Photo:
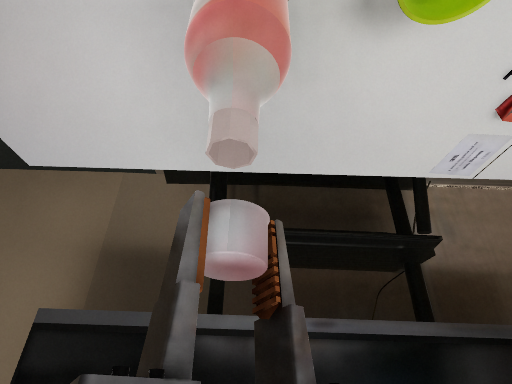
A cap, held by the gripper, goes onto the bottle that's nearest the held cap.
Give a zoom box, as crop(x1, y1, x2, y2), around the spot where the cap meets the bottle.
crop(140, 100, 350, 310)
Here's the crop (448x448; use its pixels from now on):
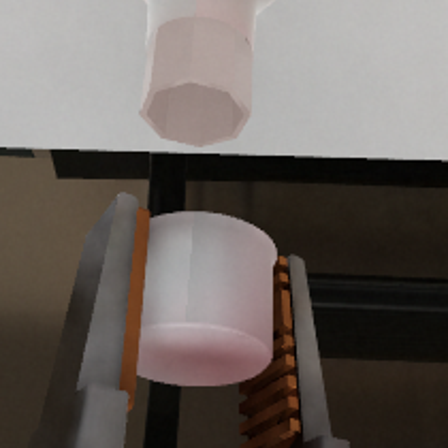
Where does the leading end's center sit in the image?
(199, 255)
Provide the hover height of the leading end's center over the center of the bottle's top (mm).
30.4 mm
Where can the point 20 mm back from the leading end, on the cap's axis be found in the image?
(193, 348)
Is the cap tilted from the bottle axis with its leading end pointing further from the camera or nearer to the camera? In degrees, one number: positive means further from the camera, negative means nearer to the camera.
5
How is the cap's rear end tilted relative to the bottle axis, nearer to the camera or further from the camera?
Nearer
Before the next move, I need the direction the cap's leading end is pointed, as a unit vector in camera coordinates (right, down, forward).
[0.02, -0.81, 0.58]
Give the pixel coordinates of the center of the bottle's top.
(195, 115)
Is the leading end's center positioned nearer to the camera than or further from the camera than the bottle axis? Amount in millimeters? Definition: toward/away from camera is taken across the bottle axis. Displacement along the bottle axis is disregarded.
Further, 6.9 mm
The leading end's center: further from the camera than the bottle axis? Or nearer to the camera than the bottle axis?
Further
